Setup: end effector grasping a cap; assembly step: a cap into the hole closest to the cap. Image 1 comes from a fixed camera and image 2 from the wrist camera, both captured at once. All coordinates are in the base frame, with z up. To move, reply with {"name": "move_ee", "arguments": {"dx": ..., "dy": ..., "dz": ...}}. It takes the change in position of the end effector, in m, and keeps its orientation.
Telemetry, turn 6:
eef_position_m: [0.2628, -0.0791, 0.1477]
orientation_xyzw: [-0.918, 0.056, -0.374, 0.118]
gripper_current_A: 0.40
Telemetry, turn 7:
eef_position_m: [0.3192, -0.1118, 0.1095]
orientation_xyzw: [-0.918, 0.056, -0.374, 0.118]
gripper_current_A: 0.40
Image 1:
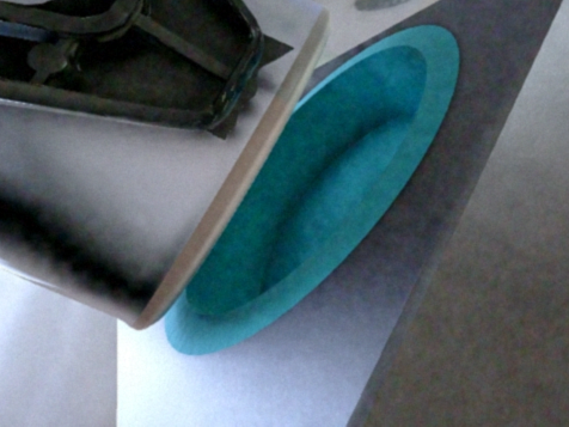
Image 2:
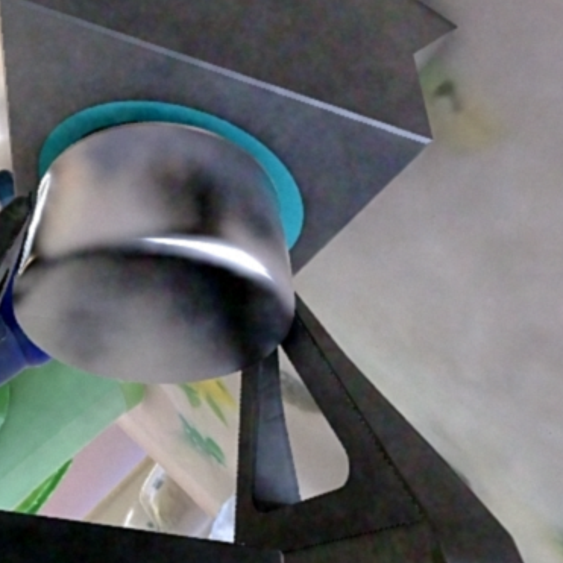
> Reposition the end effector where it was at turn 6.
{"name": "move_ee", "arguments": {"dx": -0.0564, "dy": 0.0327, "dz": 0.0382}}

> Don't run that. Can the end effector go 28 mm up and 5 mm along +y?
{"name": "move_ee", "arguments": {"dx": 0.0000, "dy": 0.0050, "dz": 0.0280}}
